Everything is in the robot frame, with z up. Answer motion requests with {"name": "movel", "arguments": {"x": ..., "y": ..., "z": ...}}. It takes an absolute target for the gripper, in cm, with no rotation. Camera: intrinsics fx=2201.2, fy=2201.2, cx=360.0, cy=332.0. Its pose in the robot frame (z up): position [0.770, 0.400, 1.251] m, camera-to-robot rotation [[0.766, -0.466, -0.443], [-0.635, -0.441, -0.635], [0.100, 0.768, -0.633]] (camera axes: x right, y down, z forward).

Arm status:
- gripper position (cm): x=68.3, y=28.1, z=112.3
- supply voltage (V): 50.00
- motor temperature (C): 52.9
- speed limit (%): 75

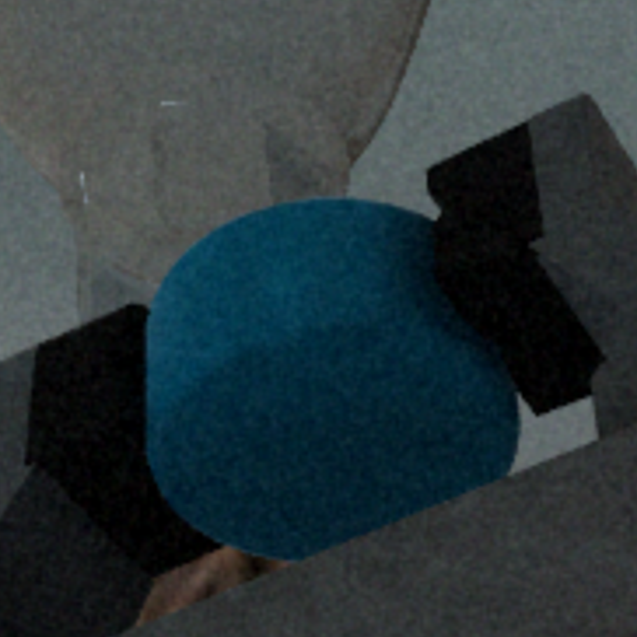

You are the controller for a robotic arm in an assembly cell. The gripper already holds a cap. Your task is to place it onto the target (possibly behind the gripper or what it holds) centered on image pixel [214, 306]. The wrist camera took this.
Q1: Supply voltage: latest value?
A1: 50.00 V
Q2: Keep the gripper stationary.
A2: {"name": "movel", "arguments": {"x": 68.3, "y": 28.1, "z": 112.3}}
